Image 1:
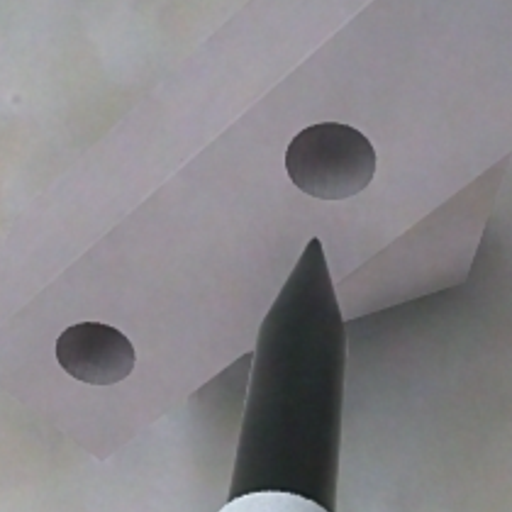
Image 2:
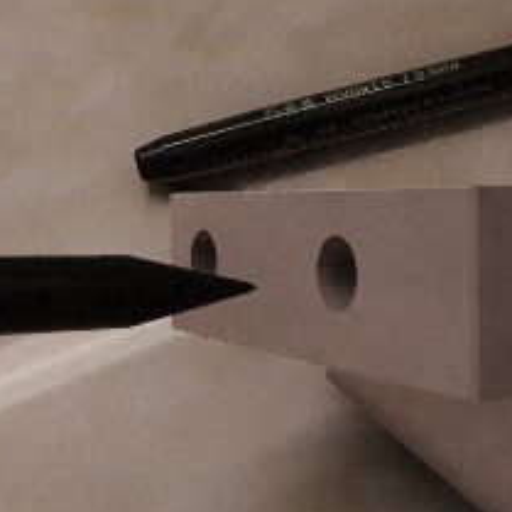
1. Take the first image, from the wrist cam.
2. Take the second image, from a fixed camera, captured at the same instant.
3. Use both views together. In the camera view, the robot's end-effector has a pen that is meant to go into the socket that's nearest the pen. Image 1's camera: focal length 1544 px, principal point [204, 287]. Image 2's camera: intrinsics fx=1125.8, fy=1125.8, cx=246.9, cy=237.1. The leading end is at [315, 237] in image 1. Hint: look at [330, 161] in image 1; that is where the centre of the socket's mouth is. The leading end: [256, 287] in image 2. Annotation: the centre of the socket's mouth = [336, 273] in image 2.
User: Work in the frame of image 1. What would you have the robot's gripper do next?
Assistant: Move the pen 1 mm to the right and 3 mm toward the viewer. Then guide it straight in.
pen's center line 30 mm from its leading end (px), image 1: [288, 450]
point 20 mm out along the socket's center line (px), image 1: [318, 282]
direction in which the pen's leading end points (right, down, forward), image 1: [0.13, -0.59, 0.80]
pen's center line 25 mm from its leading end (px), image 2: [45, 294]
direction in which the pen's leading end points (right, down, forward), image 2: [0.89, -0.01, 0.46]
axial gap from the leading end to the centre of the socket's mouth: 9 mm
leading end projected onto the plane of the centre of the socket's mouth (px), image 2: [324, 283]
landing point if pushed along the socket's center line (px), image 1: [321, 185]
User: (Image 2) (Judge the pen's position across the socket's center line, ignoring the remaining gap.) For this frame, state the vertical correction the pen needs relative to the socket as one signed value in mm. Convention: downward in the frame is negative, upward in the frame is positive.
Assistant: +1 mm
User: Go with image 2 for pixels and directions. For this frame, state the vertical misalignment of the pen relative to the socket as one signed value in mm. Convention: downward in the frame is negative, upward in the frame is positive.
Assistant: -1 mm
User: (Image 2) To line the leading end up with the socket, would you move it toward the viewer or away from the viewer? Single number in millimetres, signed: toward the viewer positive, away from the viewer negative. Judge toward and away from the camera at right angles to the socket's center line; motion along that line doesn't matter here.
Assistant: +3
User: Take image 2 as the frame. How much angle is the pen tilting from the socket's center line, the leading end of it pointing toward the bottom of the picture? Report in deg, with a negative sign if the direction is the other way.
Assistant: +1
